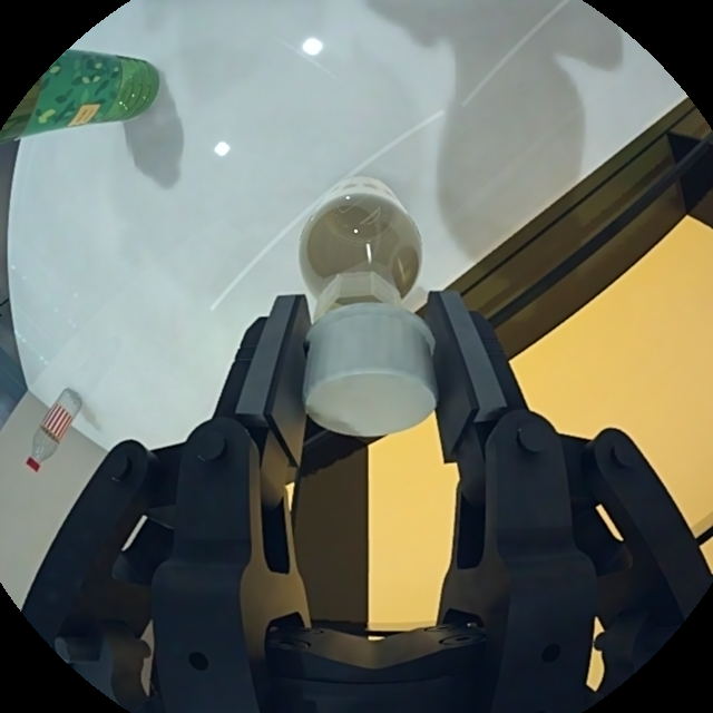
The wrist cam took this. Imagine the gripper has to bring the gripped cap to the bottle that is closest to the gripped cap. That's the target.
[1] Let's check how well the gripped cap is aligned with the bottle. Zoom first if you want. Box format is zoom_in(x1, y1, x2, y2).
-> zoom_in(250, 230, 460, 440)
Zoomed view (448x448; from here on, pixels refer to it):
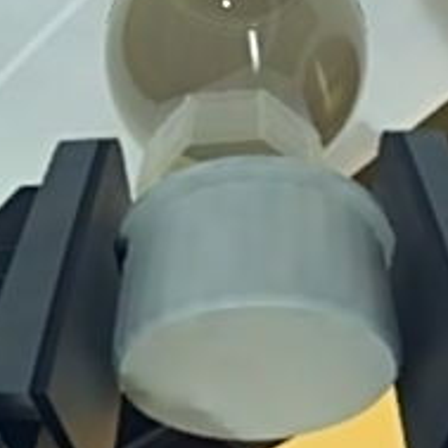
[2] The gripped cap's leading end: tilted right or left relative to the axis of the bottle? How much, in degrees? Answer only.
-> 0°
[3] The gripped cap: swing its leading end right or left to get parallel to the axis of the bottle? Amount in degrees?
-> 0°
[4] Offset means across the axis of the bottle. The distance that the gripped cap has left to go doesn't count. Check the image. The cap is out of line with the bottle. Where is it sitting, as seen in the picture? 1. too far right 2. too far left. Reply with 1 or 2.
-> 1
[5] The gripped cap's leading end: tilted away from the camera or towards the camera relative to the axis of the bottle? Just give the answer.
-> Towards
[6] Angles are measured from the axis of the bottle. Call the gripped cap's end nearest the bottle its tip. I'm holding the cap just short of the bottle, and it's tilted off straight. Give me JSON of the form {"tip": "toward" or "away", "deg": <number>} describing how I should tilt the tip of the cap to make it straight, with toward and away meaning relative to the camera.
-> {"tip": "away", "deg": 11}
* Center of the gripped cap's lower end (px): (254, 263)
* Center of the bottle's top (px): (233, 216)
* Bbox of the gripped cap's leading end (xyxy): [113, 155, 394, 339]
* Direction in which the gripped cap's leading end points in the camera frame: [0.00, -0.78, 0.63]
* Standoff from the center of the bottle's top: 9.9 mm
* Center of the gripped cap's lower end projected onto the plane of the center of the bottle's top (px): (253, 214)
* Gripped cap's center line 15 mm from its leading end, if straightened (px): (256, 359)
